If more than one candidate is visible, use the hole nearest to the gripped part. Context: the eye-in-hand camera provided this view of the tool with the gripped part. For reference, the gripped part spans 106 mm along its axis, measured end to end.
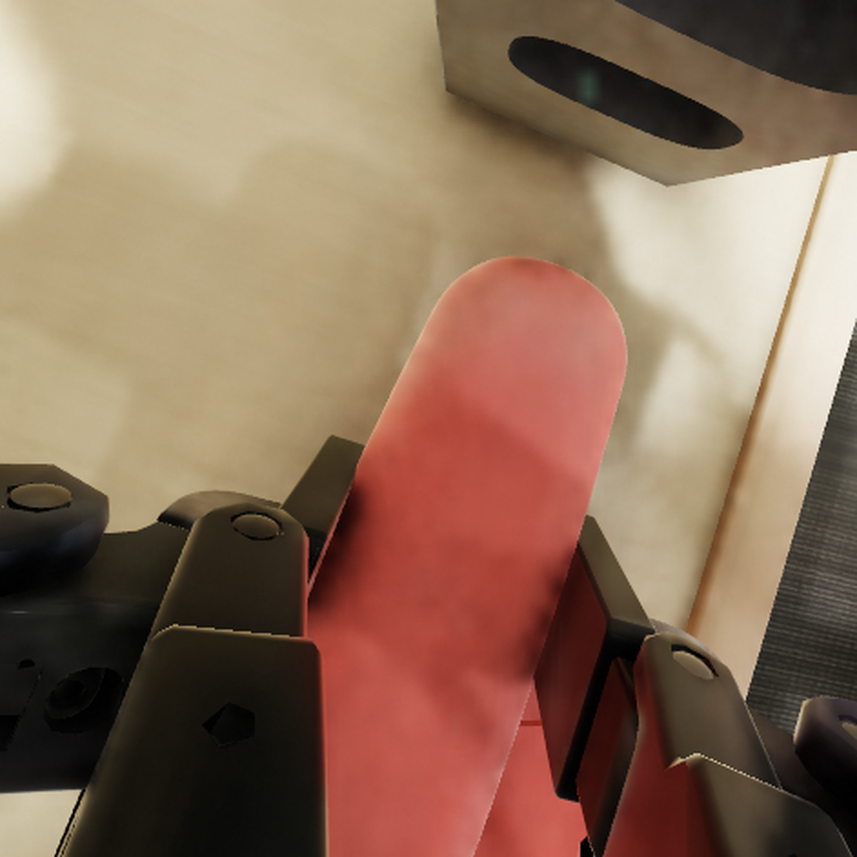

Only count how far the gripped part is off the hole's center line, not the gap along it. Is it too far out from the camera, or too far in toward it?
Too far out from the camera, 10 mm.
